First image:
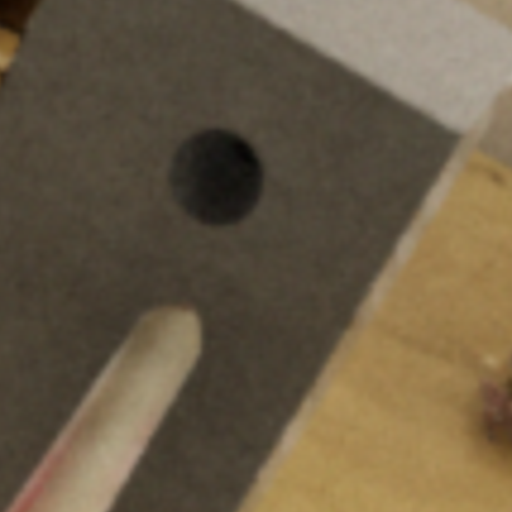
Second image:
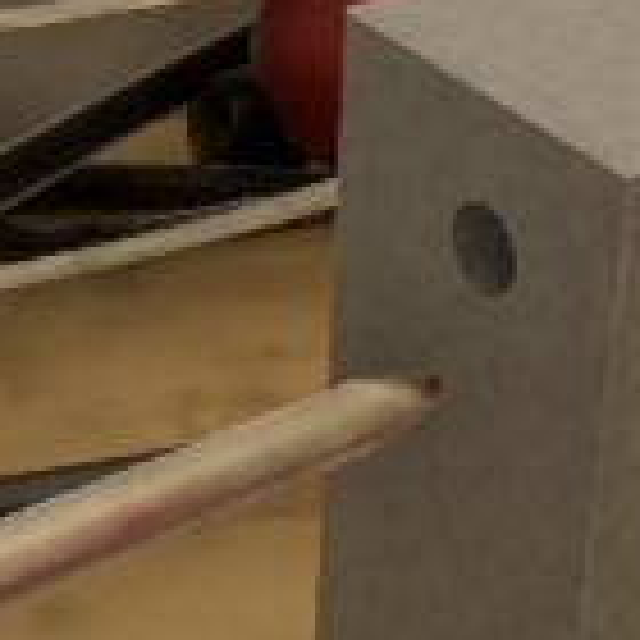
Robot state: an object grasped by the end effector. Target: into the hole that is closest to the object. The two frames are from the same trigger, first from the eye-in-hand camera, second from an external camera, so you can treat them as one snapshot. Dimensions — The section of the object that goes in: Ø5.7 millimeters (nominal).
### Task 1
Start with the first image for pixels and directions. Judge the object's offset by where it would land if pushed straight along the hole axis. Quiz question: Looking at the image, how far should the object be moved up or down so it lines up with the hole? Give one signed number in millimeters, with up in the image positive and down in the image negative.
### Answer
+9.6 mm

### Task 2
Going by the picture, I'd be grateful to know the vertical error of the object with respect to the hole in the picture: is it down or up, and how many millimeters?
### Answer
Down, 9.6 mm

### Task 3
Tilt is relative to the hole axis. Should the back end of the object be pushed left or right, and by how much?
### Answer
Left, 5.8°

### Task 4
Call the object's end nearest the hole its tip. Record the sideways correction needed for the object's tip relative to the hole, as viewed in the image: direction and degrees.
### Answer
Right, 5.8°
